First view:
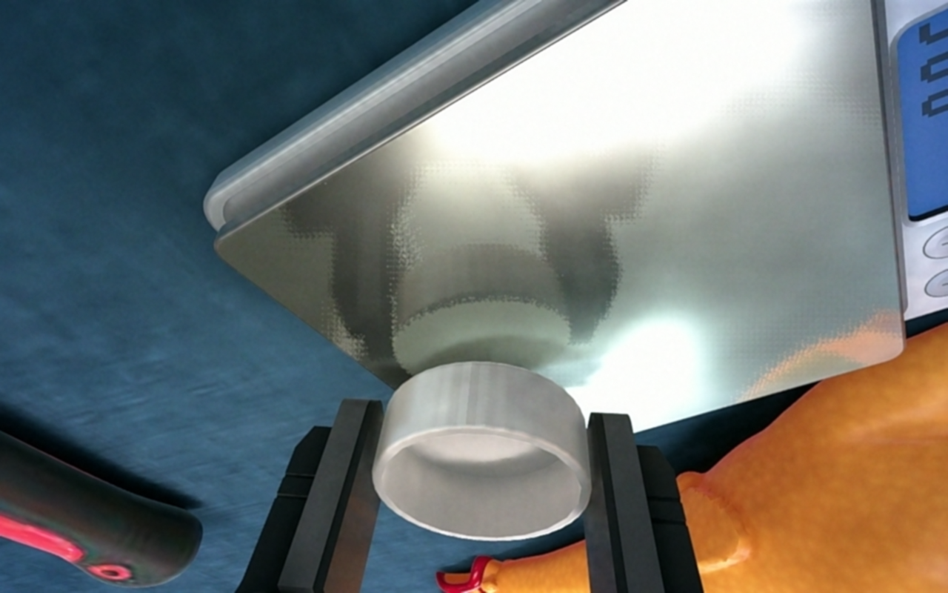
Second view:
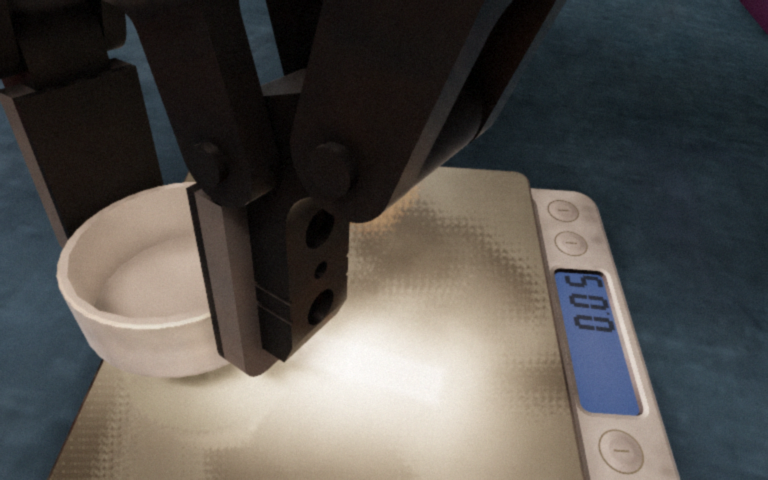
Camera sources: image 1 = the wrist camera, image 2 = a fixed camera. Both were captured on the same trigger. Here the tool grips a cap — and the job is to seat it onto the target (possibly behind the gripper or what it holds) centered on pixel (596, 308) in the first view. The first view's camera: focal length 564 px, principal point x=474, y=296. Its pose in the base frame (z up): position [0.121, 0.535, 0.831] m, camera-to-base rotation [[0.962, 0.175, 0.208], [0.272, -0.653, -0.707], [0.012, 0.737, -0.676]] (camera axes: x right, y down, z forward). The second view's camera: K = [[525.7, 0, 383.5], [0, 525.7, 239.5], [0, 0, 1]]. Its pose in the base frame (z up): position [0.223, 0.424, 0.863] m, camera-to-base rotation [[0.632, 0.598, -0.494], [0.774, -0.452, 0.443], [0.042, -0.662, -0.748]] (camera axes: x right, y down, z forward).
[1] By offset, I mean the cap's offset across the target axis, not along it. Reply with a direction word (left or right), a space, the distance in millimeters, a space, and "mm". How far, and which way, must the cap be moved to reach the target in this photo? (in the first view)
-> right 24 mm

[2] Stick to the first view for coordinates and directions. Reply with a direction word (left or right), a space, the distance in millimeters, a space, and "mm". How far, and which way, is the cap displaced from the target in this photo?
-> left 24 mm

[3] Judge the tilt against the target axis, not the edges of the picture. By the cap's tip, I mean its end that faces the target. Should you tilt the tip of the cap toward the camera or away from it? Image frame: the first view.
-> toward

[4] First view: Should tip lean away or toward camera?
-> toward

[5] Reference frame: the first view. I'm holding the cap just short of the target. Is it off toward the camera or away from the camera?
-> It's off away from the camera.

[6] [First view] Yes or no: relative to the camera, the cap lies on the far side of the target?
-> Yes

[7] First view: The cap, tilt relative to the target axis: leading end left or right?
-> right

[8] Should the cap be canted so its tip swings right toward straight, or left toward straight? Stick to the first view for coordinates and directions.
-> Left
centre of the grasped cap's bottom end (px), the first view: x=485, y=422
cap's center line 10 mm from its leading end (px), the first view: x=482, y=465
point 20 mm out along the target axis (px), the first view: x=616, y=401
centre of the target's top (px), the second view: x=345, y=296
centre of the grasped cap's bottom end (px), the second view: x=192, y=299
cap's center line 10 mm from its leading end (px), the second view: x=181, y=264
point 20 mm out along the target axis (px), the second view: x=343, y=239
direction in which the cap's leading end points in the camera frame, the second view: [-0.03, 0.75, 0.66]
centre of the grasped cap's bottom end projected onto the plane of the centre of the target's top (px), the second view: x=202, y=323
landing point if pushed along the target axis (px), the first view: x=484, y=383
